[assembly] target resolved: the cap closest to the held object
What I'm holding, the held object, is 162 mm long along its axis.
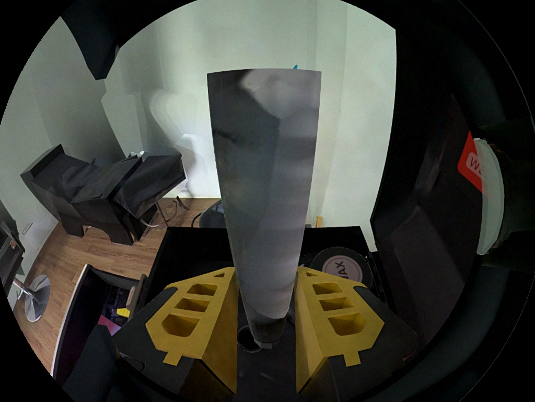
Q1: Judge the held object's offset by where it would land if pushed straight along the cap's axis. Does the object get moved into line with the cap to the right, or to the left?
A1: left
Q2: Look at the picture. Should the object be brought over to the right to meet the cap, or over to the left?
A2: left
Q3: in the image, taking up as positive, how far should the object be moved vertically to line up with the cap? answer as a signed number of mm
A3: +2.0 mm
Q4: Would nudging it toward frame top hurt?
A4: No
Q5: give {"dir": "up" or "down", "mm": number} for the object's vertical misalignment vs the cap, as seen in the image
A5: {"dir": "down", "mm": 2.0}
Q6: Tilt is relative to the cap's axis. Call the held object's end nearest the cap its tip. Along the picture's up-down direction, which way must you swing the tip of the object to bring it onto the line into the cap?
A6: Upward
